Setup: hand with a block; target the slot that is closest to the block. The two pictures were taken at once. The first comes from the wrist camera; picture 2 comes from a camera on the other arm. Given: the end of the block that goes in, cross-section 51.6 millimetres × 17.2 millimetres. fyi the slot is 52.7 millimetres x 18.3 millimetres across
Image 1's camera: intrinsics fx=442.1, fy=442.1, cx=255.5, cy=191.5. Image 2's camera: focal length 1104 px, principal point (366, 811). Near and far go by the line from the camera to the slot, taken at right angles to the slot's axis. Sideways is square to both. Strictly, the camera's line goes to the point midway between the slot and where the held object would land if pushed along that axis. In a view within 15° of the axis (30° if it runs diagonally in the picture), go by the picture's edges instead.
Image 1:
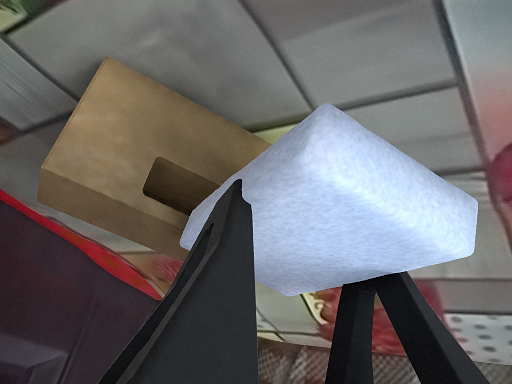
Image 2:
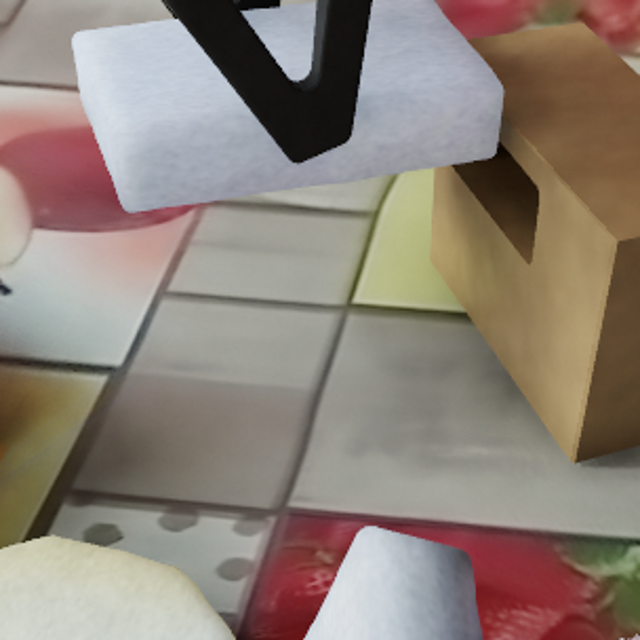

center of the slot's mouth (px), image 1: (209, 202)
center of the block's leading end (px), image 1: (241, 254)
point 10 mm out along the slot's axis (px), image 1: (218, 194)
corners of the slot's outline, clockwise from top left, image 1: (157, 154), (270, 209), (259, 247), (139, 193)
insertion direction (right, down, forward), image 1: [-0.45, 0.33, 0.83]
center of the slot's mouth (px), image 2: (491, 175)
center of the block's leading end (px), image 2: (463, 71)
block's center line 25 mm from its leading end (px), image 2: (365, 84)
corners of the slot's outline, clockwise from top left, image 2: (453, 87), (541, 189), (530, 268), (448, 164)
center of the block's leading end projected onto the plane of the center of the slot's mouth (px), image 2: (466, 70)
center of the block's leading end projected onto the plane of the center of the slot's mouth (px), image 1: (240, 255)

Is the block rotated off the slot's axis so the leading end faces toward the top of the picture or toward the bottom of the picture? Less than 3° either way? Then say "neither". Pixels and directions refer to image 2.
neither

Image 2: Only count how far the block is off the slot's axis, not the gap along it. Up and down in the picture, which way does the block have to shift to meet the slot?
Down

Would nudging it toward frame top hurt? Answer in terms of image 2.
Yes

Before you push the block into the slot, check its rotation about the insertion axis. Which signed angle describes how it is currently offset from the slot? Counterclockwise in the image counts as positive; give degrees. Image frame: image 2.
-2°

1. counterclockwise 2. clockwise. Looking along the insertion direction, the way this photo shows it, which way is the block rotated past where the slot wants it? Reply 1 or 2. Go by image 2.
2

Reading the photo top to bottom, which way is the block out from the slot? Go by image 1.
Toward the bottom

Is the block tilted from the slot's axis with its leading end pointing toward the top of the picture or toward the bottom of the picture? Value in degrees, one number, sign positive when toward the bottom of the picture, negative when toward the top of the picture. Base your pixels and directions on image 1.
-1
